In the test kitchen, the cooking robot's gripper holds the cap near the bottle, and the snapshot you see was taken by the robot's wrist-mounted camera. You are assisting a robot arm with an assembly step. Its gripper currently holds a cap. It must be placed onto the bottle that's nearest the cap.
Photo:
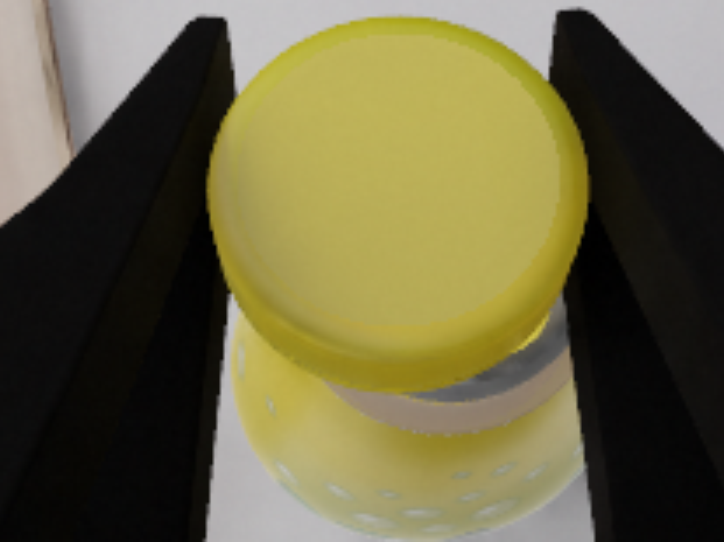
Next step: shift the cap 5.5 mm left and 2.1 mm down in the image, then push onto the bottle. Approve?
Not yet. That move goes the wrong way. Move the cap 5.5 mm right and 2.1 mm down in the image. Then slide it straight on.
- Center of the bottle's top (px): (456, 256)
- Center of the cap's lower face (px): (395, 231)
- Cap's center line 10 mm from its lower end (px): (397, 201)
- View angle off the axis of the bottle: 12 degrees
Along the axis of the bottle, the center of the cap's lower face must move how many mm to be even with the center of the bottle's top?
Can't tell exactly from nearly end-on: roughly 0 to 4 mm. A side view would help.
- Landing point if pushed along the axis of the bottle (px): (395, 236)
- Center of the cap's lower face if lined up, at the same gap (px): (457, 250)
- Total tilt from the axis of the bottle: 1 degree
